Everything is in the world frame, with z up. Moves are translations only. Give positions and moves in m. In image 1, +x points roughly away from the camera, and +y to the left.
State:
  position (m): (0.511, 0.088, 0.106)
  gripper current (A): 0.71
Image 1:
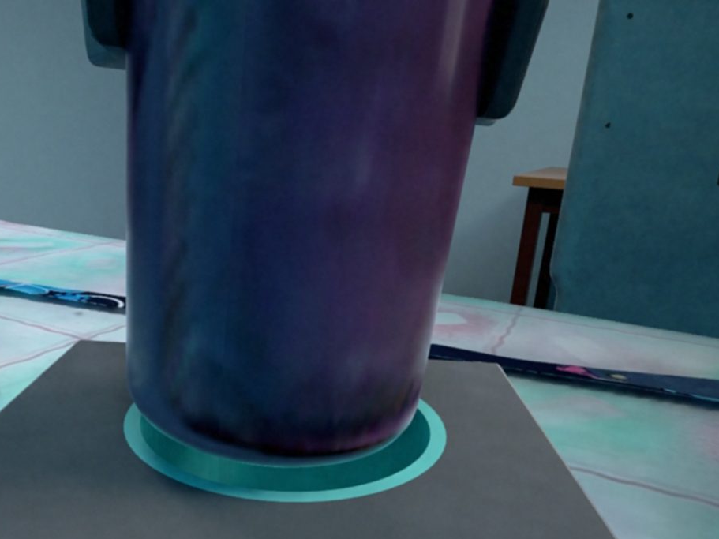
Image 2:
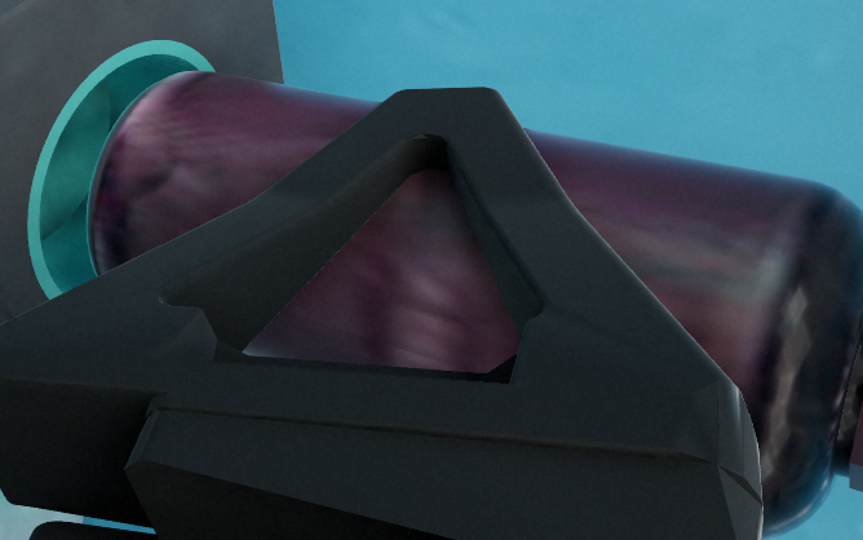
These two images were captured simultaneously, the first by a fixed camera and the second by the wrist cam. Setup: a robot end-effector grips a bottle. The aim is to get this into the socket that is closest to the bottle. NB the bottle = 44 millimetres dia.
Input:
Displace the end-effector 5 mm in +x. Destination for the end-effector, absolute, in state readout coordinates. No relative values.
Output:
(0.516, 0.088, 0.106)
